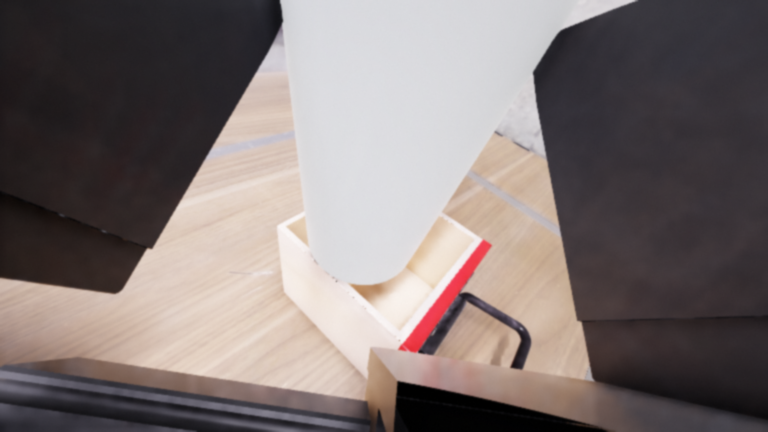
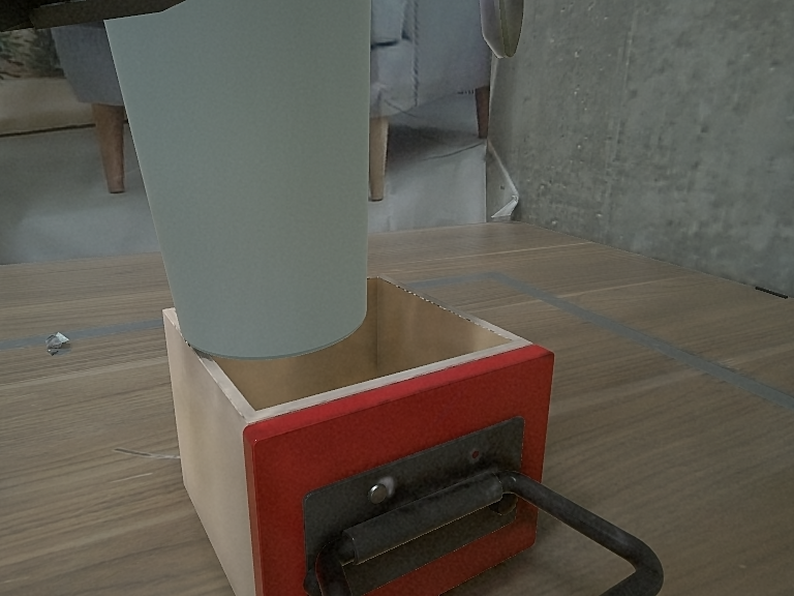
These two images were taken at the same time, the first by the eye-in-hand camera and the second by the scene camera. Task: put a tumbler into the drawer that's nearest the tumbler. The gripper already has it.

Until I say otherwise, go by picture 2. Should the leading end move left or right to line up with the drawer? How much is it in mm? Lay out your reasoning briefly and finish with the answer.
Leading end at (276, 317), drawer at (333, 325)
Gap along the axis ≈ 5.3 mm
Pushed straight in, it lands at (277, 330)
Its miss has a component of 56.9 px left
Scale that way ≈ 2.49 px/mm
Offset = 56.9 / 2.49 = 22.9 mm
Answer: Right, 22.9 mm
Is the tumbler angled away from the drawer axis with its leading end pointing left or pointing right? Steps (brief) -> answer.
Leading end at (276, 317)
50 mm back along its center line: (262, 193)
If it were straight, that would be at (269, 191)
The difference has a component of 6.5 px left
At about 2.78 px/mm, that's 6.5 / 2.78 = 2.3 mm
Its back end leans asin(2.3 / 50) = 3° that way, so its leading end points right
Answer: Right
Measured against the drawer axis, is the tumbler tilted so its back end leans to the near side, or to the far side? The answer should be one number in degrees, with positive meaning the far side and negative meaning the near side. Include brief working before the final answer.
If it were straight, the tumbler would be seen about 70° from end-on
It's seen about 66° from end-on
Its back end leans 70 - 66 = 4° to the near side, so its leading end points to the far side
Answer: -4
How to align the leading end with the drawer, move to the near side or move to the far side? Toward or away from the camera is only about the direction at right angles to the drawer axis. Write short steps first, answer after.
Picture 2: leading end at (276, 317), drawer at (333, 325)
Picture 1: leading end at (361, 237), drawer at (387, 233)
Let g be the gap along the axis, d the offset away from picture 2's camera, and s the offset to the right in picture 2
s ≈ -22.9 mm
In picture 2 it looks 3.7 mm out along the axis: 0.93 g + 0.36 d + 0.02 s = 3.7
In picture 1 it looks -15.8 mm across the axis (right is positive): -0.66 d + 0.75 s = -15.8
Solving: g = 5.3 mm, d = -2.1 mm
Answer: Far side
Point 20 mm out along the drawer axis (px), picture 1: (393, 214)
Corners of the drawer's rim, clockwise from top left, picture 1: (284, 226), (379, 174), (474, 239), (399, 332)
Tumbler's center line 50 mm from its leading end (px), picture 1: (374, 186)
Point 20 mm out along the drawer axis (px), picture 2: (332, 279)
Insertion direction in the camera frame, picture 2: [-0.02, 0.95, 0.32]
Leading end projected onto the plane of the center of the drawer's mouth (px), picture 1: (360, 242)
